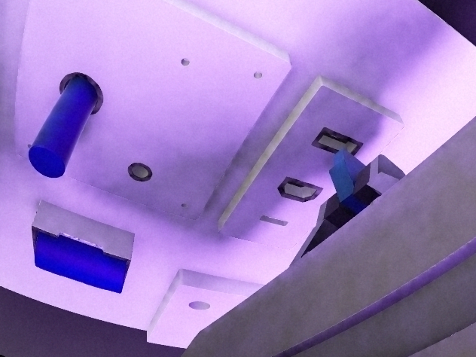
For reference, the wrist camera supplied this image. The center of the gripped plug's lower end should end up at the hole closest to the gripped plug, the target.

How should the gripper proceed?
Swing the gripped plug's back end 8° right and 11° to the far side, pivoting on its leading end. Twist it 11° counterclockwise, as seen from its back end. Shift the gripped plug 4 mm left and 2 mm to the near side. Then guide it straight in.
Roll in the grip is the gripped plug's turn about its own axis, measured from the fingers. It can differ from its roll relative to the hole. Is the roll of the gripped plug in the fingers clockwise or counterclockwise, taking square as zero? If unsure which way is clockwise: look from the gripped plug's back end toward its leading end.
clockwise
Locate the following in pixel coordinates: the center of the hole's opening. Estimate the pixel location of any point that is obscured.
[338, 144]
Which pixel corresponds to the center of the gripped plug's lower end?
[352, 163]
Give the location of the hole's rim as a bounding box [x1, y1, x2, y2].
[317, 132, 358, 155]
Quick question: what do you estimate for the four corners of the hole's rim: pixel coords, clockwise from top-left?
[325, 132], [358, 145], [349, 155], [317, 143]
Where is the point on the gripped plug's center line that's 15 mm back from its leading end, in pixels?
[354, 183]
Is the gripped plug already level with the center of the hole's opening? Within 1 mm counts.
no
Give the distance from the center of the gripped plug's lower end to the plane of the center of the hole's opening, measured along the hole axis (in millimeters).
12
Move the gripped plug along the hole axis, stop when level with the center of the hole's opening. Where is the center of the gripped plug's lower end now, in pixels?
[346, 145]
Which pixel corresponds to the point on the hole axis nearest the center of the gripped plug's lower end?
[343, 162]
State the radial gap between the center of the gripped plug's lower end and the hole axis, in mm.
5
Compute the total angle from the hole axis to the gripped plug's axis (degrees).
13
